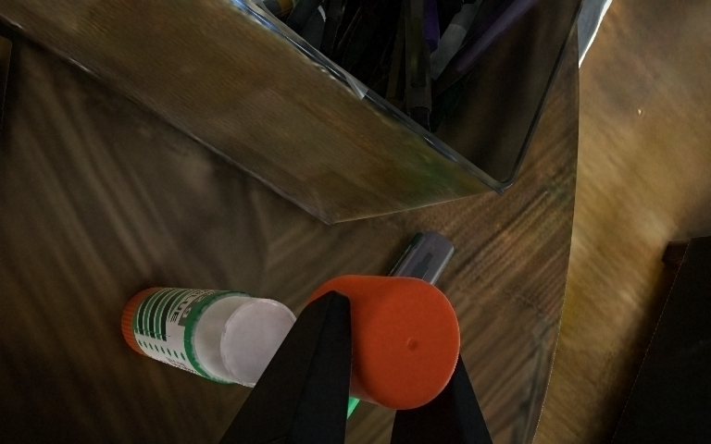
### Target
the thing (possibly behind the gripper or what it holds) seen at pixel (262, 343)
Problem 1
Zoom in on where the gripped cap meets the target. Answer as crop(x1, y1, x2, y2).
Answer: crop(170, 154, 460, 444)
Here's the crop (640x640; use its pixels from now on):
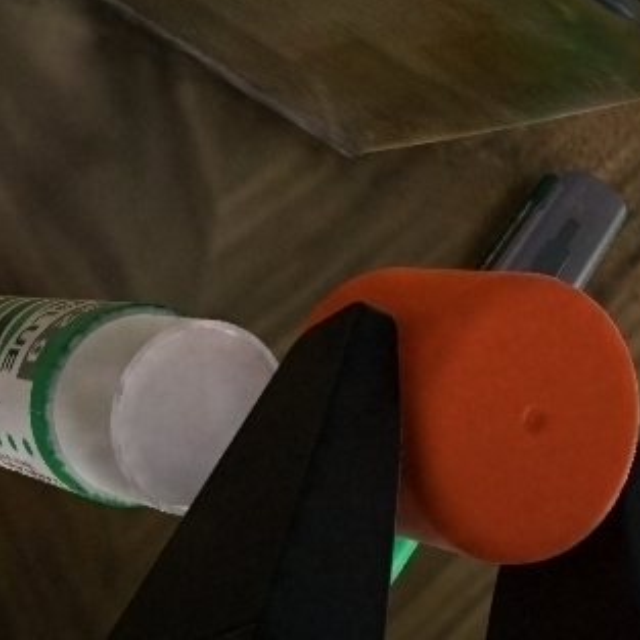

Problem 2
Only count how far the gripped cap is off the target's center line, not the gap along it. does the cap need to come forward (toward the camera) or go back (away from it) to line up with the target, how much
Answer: forward, 4 mm

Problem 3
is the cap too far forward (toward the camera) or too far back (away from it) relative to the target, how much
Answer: too far back, 4 mm

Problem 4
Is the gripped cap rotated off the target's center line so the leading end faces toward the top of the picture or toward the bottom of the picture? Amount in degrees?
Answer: 1° up

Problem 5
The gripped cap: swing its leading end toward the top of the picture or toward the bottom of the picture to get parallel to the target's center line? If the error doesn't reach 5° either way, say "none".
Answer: none

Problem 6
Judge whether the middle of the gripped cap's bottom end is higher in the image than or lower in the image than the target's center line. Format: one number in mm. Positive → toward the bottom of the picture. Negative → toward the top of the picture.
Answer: -6

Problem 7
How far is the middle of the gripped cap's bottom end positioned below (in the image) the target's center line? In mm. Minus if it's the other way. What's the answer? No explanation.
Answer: -6
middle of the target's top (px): (203,417)
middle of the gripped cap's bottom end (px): (395,397)
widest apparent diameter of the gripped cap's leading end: 261 px
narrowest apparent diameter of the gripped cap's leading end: 219 px
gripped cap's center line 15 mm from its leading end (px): (480,410)
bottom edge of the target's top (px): (184,517)
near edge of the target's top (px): (111,402)
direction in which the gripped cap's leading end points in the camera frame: [-0.53, 0.05, 0.85]
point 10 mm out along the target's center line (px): (240,425)
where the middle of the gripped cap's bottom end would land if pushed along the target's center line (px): (244,375)
